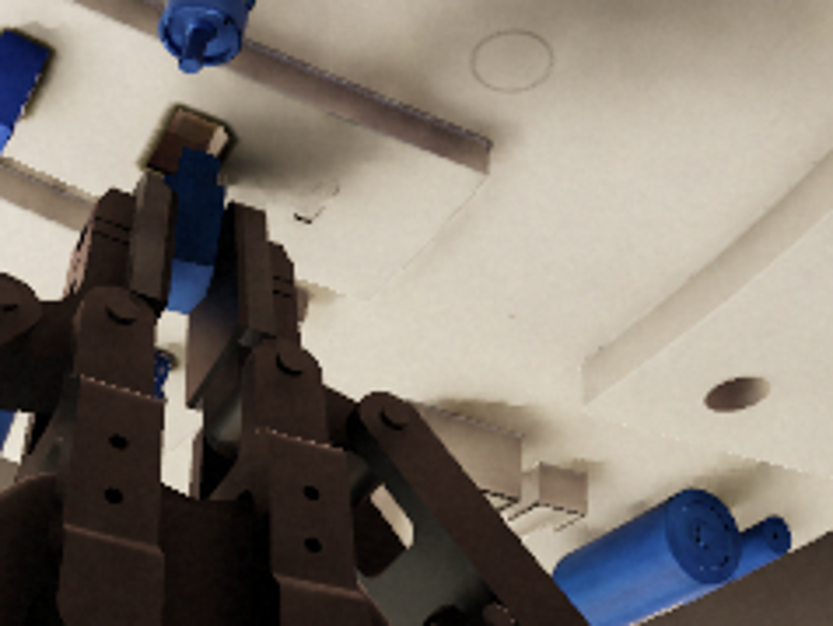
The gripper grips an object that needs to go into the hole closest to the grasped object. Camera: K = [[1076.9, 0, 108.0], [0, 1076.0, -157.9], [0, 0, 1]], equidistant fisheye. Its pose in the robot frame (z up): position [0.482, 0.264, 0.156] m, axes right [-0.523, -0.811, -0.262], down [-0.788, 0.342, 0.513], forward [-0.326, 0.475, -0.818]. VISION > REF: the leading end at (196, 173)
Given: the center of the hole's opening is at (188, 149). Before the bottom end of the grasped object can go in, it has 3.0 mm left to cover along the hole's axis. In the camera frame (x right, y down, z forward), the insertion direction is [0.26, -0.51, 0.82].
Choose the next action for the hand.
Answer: Swing the object's rear end 3.6° left and 6.0° towards the camera, pivoting on its leading end. Turn it 13.3° clockwise, as seen from its rear end. Shift the object 3 mm left and 3 mm towards the camera. Then slide it straight in.

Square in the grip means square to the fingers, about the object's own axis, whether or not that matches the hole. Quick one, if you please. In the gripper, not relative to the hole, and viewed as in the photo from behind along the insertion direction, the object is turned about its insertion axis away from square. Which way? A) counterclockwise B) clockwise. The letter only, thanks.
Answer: A

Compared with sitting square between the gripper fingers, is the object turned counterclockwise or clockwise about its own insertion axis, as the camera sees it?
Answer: Counterclockwise

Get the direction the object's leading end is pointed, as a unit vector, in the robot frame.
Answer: [0.12, -0.02, -0.99]

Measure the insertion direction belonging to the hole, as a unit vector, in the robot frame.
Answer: [0.00, 0.00, -1.00]

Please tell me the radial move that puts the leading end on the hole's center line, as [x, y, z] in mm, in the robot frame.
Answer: [4.0, 0.4, 0.0]

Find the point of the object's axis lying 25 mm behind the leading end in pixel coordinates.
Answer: (174, 283)

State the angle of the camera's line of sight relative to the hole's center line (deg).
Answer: 48.9°

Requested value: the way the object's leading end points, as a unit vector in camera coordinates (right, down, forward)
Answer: [0.21, -0.61, 0.76]

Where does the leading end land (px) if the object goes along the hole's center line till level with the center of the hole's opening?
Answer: (199, 162)
